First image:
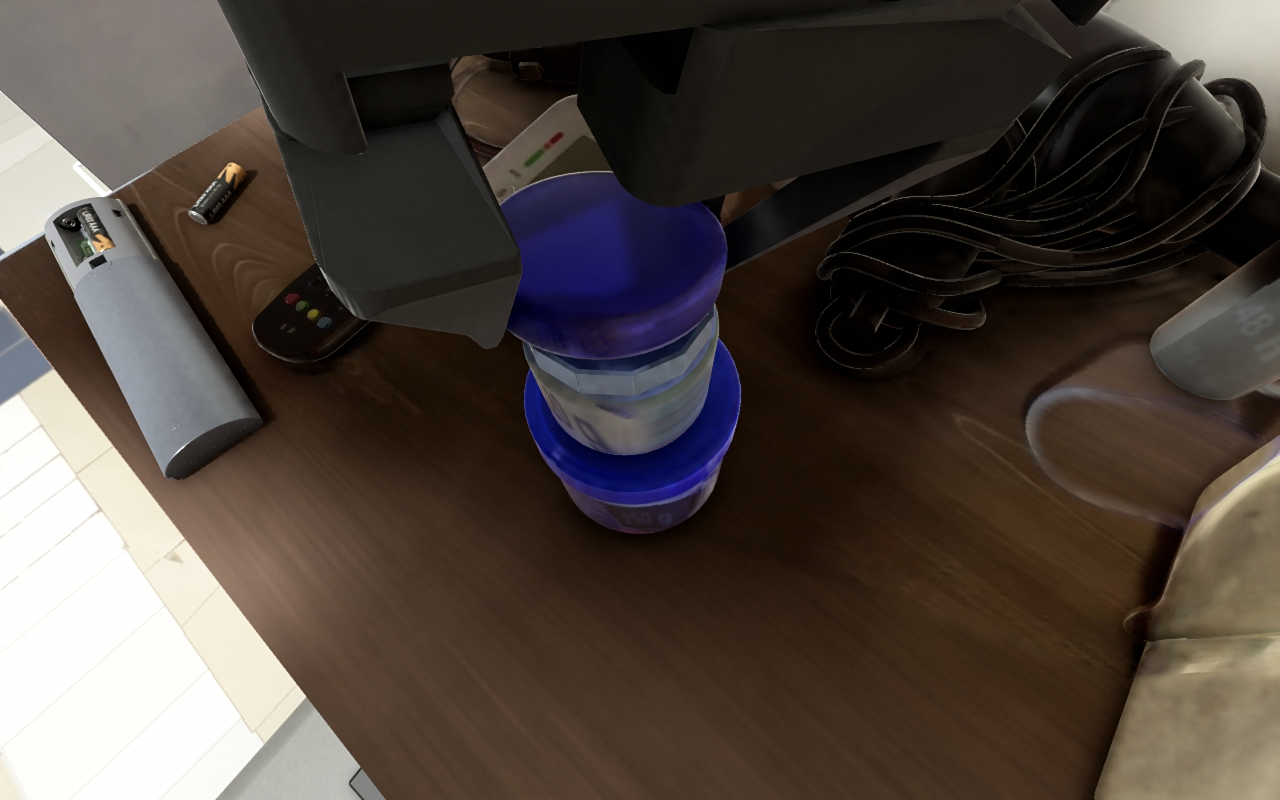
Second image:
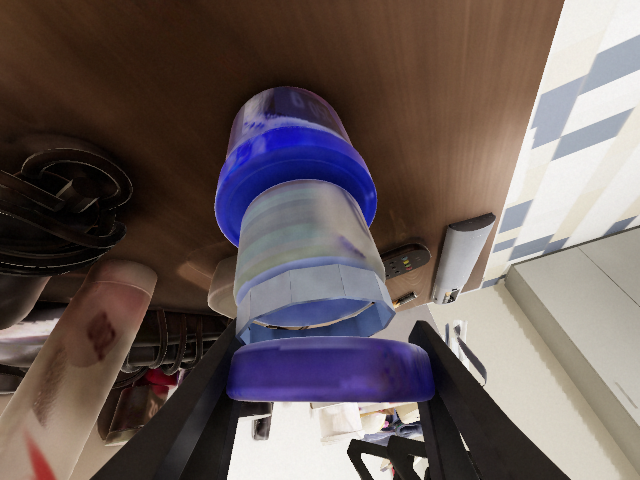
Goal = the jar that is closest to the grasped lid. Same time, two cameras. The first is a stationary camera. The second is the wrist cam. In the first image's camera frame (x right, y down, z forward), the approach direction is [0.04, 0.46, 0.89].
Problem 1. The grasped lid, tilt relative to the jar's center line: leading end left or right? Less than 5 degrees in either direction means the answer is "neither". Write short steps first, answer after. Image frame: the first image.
Leading end at x=601, y=278
10 mm back along its center line: x=601, y=245
If it were straight, that would be at x=597, y=250
The difference has a component of 4.9 px right
At about 4.21 px/mm, that's 4.9 / 4.21 = 1.2 mm
Its rear end leans asin(1.2 / 10) = 7° that way, so its leading end points left
Final answer: left

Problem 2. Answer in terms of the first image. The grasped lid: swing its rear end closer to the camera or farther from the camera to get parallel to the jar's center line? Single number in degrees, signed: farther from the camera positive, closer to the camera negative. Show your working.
Leading end at x=601, y=278
10 mm back along its center line: x=601, y=245
If it were straight, that would be at x=597, y=250
The difference has a component of 5.3 px farther from the camera
At about 3.18 px/mm, that's 5.3 / 3.18 = 1.7 mm
Its rear end leans asin(1.7 / 10) = 10° that way, so its leading end points closer to the camera
Final answer: -10
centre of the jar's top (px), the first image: x=614, y=289
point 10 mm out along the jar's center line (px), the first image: x=611, y=263
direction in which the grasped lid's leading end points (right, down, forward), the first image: [-0.05, 0.61, 0.79]
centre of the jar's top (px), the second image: x=318, y=332
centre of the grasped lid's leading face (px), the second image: x=330, y=350
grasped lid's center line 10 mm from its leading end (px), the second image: x=330, y=385
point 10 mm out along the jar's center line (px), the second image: x=322, y=363
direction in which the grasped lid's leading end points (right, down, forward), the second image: [0.02, -0.85, 0.53]
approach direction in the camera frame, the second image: [-0.15, -0.77, 0.62]
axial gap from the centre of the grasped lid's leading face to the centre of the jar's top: 6.4 mm
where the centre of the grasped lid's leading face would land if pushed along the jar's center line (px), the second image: x=327, y=330
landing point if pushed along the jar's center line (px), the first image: x=603, y=294

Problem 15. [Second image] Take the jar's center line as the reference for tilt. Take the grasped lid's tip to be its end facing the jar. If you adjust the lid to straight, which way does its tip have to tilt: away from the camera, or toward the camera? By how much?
Away from the camera, 7 degrees
